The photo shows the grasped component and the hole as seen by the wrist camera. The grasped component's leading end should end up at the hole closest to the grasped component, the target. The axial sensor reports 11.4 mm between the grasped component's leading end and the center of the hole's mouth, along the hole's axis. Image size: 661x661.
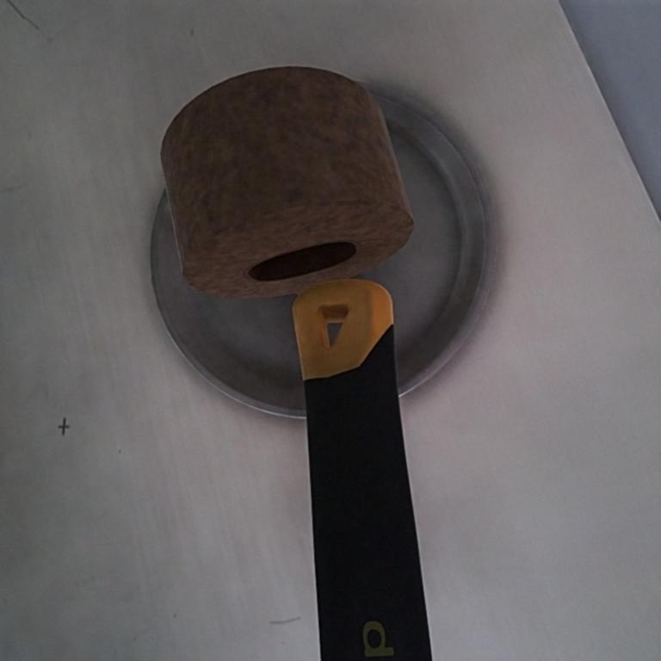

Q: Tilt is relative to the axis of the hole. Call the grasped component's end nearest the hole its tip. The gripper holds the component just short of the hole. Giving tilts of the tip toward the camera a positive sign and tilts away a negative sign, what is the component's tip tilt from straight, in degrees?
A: -8.3°
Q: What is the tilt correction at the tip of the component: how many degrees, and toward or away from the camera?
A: 8.3° toward the camera
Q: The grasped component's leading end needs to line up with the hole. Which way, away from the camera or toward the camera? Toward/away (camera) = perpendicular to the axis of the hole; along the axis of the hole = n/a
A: Toward
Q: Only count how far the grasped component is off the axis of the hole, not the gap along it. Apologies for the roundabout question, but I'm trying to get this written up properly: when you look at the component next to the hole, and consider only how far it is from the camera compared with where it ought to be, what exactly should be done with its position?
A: Move it closer to the camera
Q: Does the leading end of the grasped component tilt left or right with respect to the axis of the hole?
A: Right
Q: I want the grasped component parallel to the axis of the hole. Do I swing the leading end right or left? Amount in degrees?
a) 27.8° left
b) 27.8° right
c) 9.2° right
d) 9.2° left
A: d
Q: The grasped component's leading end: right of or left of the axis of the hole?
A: Right
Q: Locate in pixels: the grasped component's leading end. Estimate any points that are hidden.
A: (340, 287)
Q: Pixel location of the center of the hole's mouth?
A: (303, 263)
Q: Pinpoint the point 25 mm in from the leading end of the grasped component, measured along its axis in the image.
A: (345, 351)
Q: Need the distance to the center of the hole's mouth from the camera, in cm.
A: 13.5 cm
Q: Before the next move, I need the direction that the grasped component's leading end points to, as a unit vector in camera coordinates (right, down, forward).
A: [-0.07, -0.96, 0.26]
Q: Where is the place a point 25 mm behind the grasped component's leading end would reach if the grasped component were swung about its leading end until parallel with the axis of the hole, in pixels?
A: (356, 351)
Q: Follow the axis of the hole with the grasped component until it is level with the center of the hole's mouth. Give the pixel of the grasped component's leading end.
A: (333, 258)
